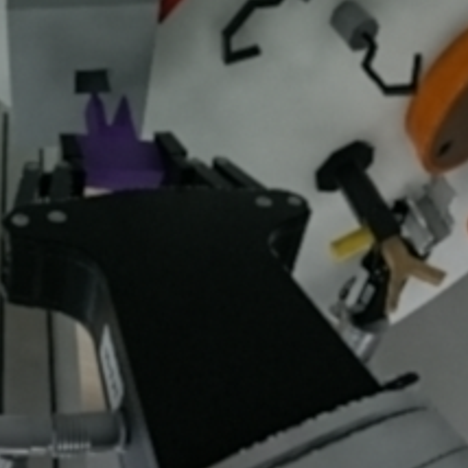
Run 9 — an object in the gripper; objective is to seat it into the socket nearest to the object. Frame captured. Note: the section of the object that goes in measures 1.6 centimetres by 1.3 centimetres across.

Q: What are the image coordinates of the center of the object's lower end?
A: [105, 104]
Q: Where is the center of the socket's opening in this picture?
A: [93, 81]
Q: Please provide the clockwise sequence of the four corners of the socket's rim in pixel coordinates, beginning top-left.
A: [74, 70], [114, 68], [111, 92], [73, 94]
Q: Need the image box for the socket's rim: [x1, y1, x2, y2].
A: [73, 68, 114, 94]
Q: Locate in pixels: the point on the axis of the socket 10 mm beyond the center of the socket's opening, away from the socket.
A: [96, 96]
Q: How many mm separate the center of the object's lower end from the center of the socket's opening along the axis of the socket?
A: 8.6 mm
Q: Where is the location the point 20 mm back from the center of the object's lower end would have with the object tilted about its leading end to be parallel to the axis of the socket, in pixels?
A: [111, 135]
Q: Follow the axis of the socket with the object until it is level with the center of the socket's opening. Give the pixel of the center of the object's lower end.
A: [102, 91]
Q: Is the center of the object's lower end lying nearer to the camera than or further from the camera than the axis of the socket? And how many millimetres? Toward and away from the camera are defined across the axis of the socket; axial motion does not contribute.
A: 6.8 mm further
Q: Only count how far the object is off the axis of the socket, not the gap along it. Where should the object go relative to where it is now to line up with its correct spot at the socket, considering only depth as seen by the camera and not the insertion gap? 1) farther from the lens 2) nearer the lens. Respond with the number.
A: 2
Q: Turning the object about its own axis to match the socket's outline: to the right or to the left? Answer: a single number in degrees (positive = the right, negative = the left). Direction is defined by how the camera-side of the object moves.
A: -13
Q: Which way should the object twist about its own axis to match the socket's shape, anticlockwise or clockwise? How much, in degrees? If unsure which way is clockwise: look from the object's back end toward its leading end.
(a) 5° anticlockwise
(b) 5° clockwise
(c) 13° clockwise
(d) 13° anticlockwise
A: d
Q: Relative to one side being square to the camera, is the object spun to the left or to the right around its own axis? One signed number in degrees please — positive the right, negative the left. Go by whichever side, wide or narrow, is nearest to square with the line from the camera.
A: +26
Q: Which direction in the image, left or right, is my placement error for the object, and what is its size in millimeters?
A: Right, 2.9 mm
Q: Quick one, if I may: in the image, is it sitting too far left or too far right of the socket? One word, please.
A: right
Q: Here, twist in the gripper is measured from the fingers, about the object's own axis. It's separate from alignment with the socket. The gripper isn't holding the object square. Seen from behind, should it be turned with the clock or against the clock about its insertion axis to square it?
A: It should be turned against the clock.
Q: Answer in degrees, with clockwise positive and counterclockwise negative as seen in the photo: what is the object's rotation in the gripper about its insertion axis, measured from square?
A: +9°
